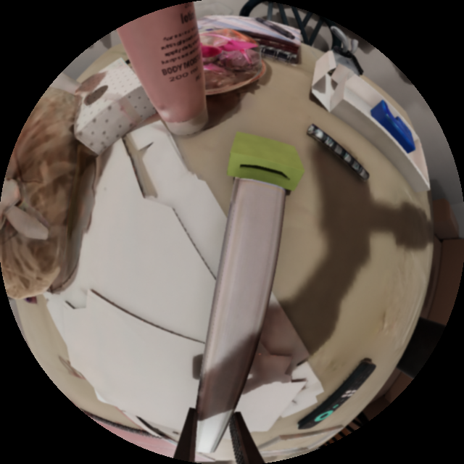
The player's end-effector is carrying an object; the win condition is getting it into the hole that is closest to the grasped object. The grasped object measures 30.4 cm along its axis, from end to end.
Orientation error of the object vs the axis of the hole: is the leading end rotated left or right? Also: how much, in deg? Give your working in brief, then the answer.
Leading end at (261, 182)
50 mm back along its center line: (247, 271)
If it were straight, that would be at (260, 264)
The difference has a component of 15.6 px left
At about 2.21 px/mm, that's 15.6 / 2.21 = 7.1 mm
Its back end leans asin(7.1 / 50) = 8° that way, so its leading end points right
Answer: 8° right

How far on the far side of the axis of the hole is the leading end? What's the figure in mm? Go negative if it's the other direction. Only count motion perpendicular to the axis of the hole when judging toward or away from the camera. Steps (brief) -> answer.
Leading end at (261, 182), hole at (266, 171)
Gap along the axis ≈ 10.5 mm
Pushed straight in, it lands at (261, 172)
Its miss has a component of 1.5 px to the far side
Scale that way ≈ 1.33 px/mm
Offset = 1.5 / 1.33 = 1.1 mm
Answer: 1.1

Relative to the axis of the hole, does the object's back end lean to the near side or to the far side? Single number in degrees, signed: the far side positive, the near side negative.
27
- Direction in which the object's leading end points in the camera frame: [0.18, -0.98, 0.11]
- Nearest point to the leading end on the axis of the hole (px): (266, 180)
